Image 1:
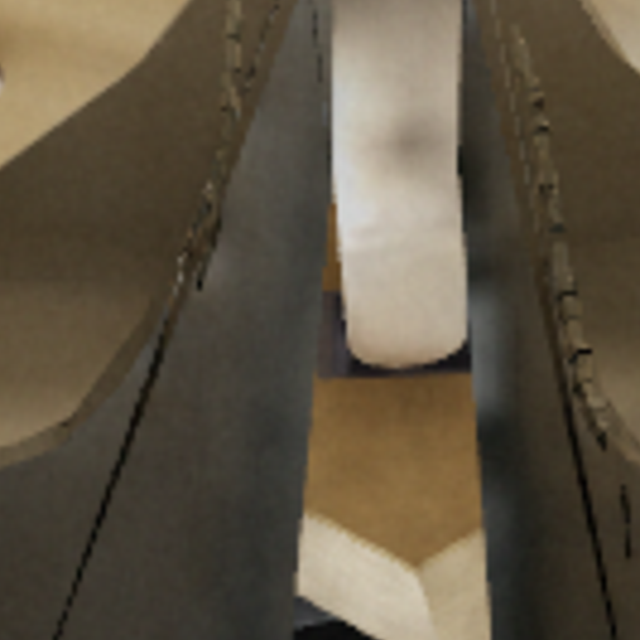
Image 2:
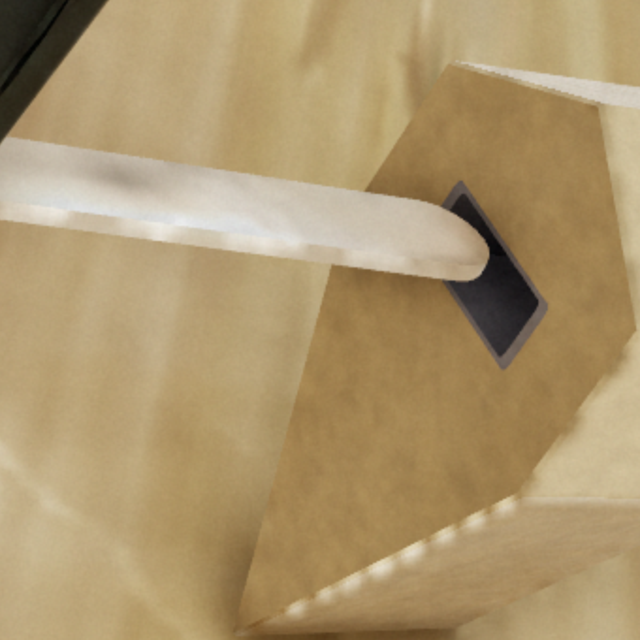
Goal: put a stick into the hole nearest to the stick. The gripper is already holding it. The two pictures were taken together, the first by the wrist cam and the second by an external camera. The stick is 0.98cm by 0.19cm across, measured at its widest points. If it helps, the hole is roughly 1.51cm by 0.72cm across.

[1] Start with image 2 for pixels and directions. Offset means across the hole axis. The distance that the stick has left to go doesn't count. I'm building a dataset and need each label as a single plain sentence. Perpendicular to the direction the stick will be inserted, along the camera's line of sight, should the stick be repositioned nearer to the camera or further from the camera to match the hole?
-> It should be repositioned further from the camera.
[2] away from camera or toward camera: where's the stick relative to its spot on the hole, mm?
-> toward camera, 2.7 mm
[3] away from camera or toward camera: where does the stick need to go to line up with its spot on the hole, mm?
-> away from camera, 2.7 mm
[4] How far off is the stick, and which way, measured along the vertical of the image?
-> 2.5 mm toward the top
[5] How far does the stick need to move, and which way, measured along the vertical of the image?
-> 2.5 mm toward the bottom
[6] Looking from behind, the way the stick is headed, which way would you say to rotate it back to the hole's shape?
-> Clockwise.
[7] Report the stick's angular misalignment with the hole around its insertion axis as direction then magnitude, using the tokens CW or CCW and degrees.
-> CCW 5
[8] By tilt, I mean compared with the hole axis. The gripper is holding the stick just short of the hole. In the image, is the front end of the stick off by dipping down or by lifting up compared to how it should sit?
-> down
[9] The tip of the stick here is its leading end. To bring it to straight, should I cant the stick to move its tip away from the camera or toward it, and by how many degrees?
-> Tip away from the camera, 5°
